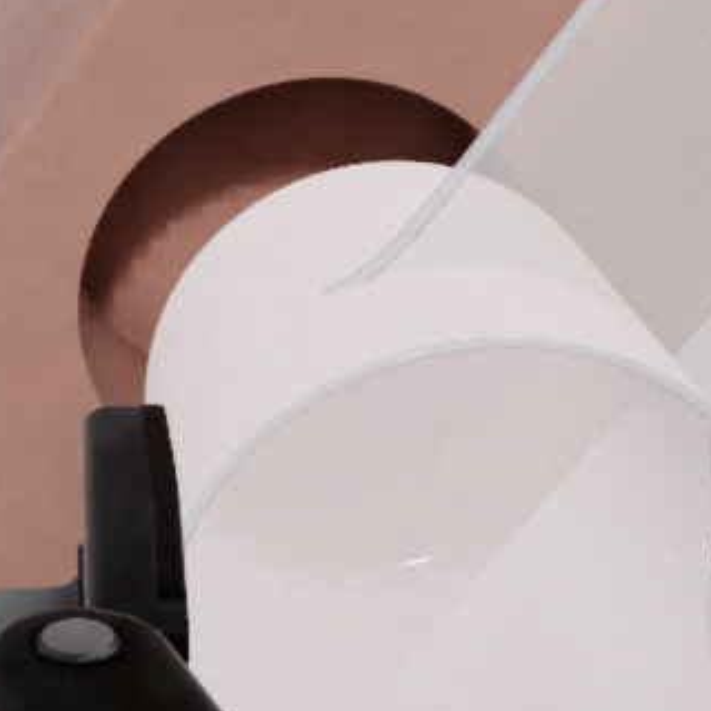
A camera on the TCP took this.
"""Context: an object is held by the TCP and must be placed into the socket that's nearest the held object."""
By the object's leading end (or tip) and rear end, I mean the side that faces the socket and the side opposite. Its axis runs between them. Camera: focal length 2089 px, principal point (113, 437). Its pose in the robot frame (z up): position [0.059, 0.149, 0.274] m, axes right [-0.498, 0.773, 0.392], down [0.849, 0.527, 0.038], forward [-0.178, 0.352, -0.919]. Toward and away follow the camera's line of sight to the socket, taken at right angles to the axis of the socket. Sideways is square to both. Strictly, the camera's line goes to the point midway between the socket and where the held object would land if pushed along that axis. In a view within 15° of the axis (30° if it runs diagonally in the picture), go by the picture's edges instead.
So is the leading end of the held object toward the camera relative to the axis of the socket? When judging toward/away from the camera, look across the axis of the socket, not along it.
no
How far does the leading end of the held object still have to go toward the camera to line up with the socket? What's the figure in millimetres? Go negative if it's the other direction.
+3
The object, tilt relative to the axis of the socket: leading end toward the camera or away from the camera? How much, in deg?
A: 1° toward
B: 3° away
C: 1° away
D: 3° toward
B
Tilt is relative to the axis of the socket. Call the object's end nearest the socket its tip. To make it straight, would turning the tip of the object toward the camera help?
Yes
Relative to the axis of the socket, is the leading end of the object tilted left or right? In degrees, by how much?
1° right
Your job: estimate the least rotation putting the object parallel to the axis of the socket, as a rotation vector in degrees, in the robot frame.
[-3, 1, 2]
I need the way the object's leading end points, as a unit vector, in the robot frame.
[-0.50, 0.06, -0.86]
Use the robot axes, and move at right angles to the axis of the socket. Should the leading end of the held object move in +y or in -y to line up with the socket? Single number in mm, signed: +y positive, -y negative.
-4
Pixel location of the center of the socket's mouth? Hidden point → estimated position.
(312, 303)
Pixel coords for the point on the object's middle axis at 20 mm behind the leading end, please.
(412, 469)
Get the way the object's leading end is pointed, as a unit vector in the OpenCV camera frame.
[-0.04, -0.43, 0.90]
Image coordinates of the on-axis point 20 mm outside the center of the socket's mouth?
(348, 394)
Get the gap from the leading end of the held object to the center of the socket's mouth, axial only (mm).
13
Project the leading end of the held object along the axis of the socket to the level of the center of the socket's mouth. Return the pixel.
(350, 316)
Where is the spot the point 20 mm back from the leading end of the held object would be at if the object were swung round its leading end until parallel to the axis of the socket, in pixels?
(420, 478)
